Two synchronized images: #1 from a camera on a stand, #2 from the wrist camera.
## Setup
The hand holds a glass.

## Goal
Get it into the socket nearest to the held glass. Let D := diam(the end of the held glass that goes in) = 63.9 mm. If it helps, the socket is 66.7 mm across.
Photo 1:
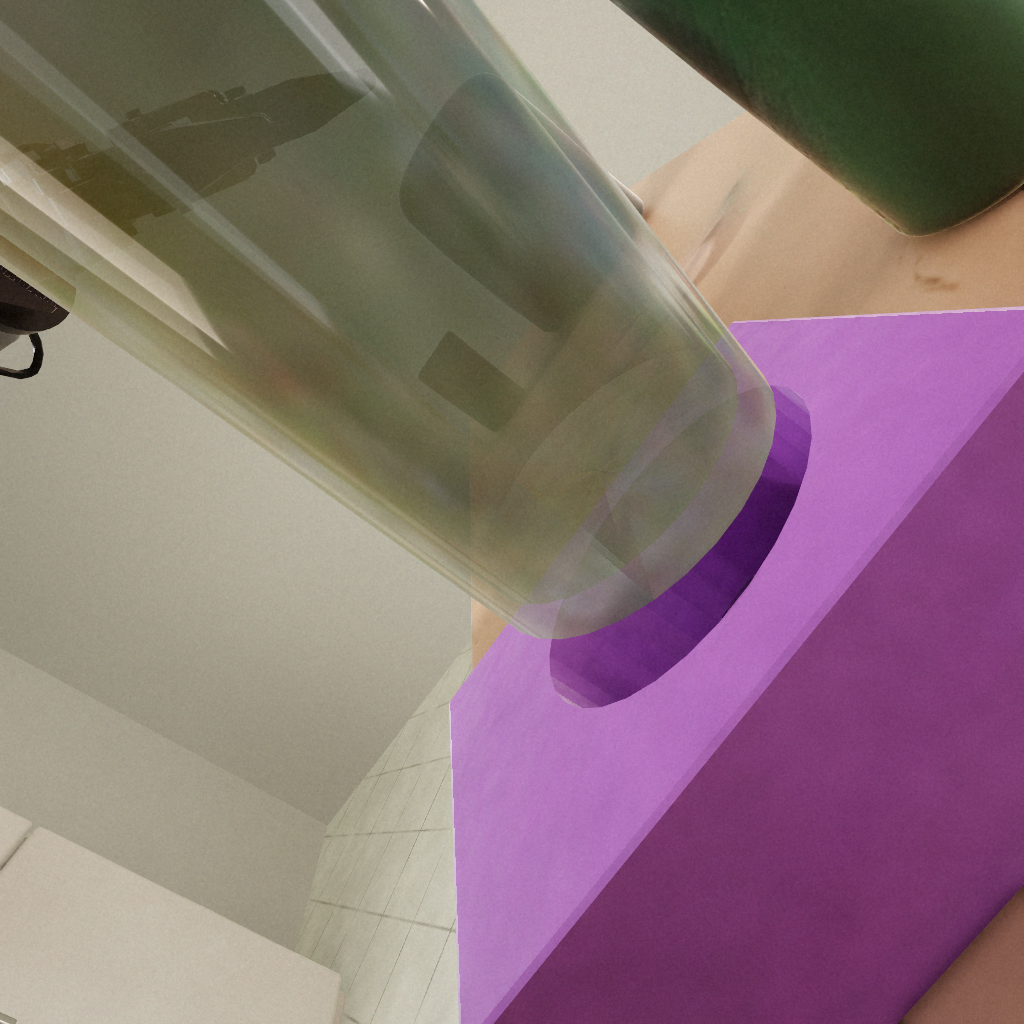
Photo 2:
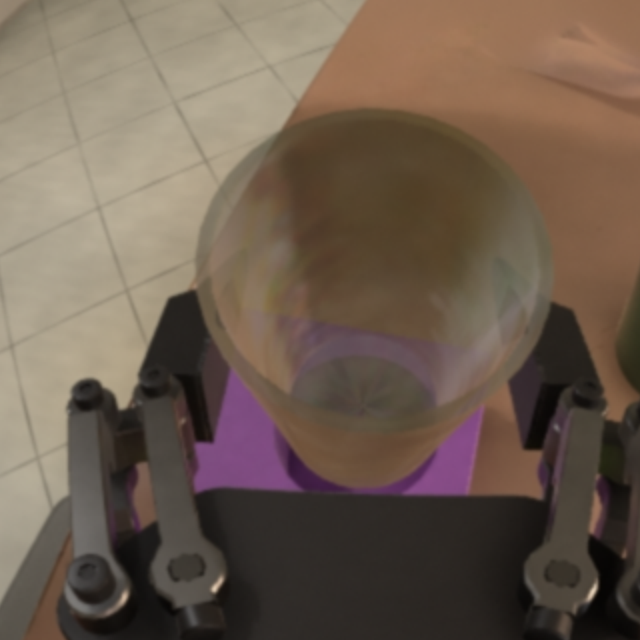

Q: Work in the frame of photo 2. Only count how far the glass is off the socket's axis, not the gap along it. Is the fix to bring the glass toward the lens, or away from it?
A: Toward the lens, 2.1 mm.

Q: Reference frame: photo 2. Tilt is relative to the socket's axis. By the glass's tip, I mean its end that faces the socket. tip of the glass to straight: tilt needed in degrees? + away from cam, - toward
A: -14°

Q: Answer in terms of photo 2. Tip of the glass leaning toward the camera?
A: No

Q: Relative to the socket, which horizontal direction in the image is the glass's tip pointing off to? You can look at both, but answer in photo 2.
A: Left

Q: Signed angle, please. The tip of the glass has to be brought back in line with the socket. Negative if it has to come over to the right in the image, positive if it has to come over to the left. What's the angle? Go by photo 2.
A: -3°

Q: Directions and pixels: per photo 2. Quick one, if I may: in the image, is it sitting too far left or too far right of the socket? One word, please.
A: right
